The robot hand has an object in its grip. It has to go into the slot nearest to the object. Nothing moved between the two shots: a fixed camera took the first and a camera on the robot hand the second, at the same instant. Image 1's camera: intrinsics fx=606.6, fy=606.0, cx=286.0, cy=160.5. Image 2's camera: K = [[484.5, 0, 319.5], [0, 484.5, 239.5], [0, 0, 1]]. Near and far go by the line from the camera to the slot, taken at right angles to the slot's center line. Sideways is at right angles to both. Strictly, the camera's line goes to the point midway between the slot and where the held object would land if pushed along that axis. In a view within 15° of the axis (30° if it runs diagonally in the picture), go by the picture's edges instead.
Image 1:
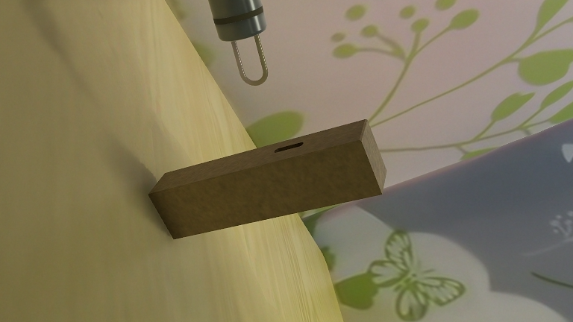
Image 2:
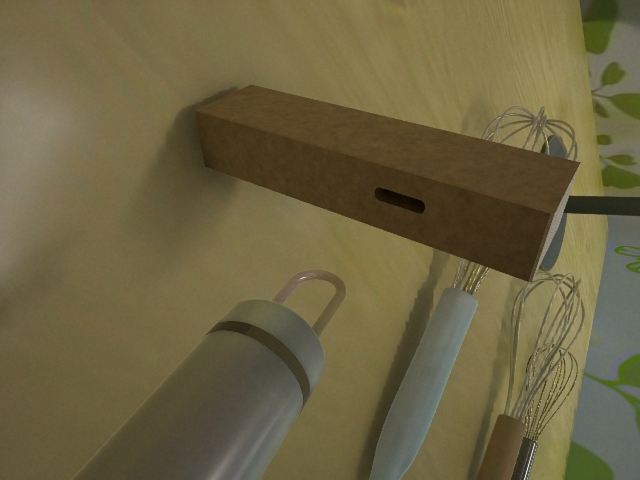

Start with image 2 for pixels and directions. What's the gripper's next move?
Swing the object's back end 5° left and 7° away from the camera, pivoting on its leading end. Shift the object 2 mm toward the camera. Then push it straight in.

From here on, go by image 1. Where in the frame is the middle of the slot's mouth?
[288, 147]

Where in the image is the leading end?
[257, 85]

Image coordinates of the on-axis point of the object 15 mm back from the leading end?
[247, 49]

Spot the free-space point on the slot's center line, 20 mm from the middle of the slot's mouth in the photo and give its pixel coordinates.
[269, 105]

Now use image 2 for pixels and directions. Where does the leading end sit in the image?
[328, 272]

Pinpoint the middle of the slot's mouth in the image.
[399, 200]

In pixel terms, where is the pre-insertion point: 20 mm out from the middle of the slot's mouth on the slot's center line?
[356, 242]

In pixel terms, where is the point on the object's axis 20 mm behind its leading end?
[279, 337]

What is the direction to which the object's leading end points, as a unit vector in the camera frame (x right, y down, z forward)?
[0.43, -0.50, 0.75]

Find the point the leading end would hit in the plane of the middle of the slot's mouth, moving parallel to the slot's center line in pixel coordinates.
[395, 204]

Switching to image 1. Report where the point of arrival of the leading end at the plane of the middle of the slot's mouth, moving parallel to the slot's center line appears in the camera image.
[286, 149]

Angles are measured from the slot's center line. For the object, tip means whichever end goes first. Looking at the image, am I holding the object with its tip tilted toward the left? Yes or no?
Yes

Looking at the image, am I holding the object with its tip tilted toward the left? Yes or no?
Yes
